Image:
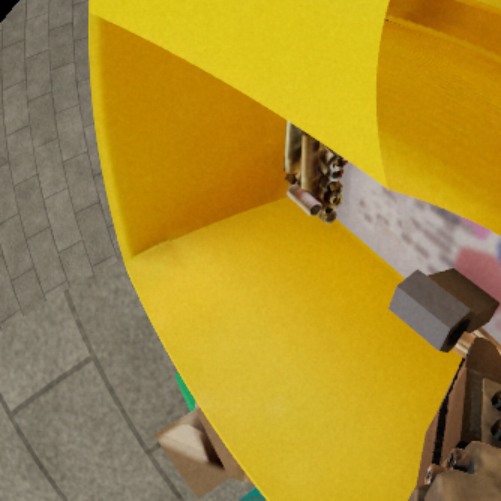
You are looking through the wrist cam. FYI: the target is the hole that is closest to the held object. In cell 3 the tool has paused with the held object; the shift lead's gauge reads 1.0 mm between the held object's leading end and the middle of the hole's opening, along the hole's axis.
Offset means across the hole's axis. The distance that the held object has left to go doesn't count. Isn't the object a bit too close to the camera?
No
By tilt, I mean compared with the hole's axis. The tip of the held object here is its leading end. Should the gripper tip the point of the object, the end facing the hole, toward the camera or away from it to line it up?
Away from it
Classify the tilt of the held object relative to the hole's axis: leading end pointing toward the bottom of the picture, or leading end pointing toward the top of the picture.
Down
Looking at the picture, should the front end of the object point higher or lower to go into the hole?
higher
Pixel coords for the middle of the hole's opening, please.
[458, 332]
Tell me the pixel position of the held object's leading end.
[458, 340]
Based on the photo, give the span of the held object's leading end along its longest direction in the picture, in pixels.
23
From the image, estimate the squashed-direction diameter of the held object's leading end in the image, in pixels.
1
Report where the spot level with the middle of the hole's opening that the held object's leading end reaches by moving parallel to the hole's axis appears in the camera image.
[456, 339]
